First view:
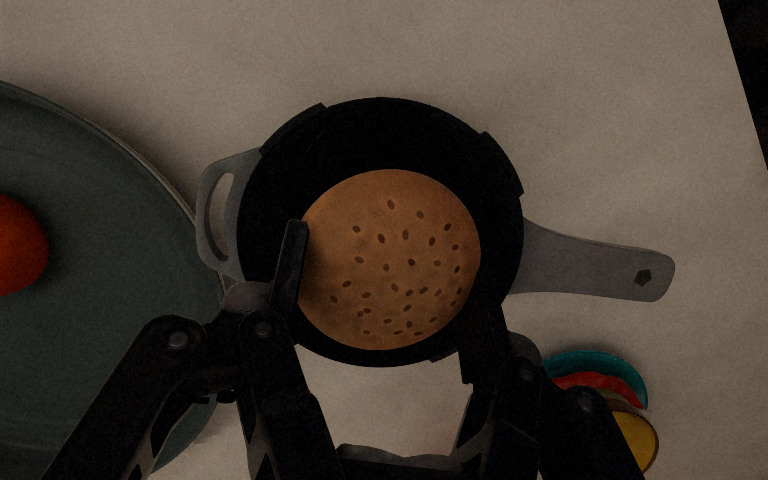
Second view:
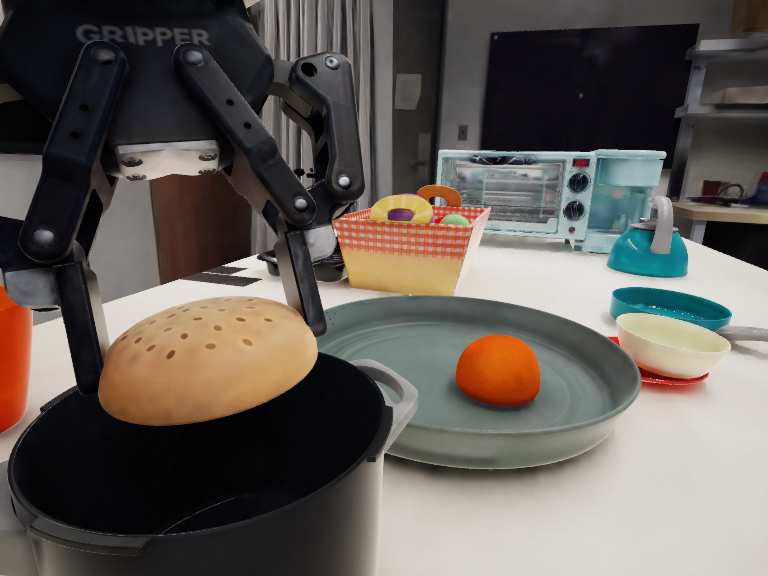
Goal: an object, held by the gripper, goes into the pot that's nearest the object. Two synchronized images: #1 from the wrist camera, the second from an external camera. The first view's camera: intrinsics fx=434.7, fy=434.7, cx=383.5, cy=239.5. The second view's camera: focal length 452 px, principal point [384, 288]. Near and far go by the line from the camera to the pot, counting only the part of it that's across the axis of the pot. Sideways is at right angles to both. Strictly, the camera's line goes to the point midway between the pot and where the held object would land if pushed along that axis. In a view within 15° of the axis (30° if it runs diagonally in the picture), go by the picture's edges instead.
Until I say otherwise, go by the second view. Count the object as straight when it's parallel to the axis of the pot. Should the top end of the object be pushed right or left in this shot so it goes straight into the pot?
Right.

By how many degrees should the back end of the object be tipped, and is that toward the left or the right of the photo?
4.9°, toward the right.

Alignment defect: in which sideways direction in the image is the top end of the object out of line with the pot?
Left

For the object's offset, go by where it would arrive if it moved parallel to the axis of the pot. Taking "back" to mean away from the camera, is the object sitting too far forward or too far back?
too far forward

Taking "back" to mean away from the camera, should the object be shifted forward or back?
back
